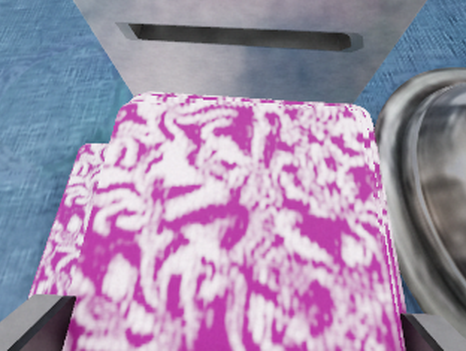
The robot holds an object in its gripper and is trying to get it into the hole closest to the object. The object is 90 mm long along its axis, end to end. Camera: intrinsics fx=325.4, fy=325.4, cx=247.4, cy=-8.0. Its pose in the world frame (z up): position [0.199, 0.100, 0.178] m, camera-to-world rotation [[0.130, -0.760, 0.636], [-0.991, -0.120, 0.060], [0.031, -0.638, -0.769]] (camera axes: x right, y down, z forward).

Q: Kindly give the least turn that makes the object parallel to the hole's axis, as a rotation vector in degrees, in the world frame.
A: [0, 2, 0]

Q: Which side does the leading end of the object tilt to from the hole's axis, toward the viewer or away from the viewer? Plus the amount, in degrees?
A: 2° toward

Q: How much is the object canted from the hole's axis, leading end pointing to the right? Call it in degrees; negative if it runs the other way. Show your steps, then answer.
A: Leading end at x=249, y=99
30 mm back along its center line: x=242, y=251
If it were straight, that would be at x=242, y=251
The difference has a component of 0.4 px to the right
At about 5.13 px/mm, that's 0.4 / 5.13 = 0.1 mm
Its back end leans asin(0.1 / 30) = 0° that way
=> 0

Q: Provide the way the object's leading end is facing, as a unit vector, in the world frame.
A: [1.00, 0.08, 0.03]

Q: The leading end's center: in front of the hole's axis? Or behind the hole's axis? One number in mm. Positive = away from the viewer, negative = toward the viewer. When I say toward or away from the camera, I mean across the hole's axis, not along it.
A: -0.1

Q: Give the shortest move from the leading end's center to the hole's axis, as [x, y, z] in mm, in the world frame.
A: [-0.3, 3.3, -0.1]
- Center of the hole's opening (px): x=241, y=36
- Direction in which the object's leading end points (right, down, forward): [0.05, -0.79, 0.61]
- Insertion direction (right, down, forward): [0.05, -0.77, 0.64]
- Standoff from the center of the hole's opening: 18.5 mm
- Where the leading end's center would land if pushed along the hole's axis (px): x=252, y=37
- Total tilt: 2°
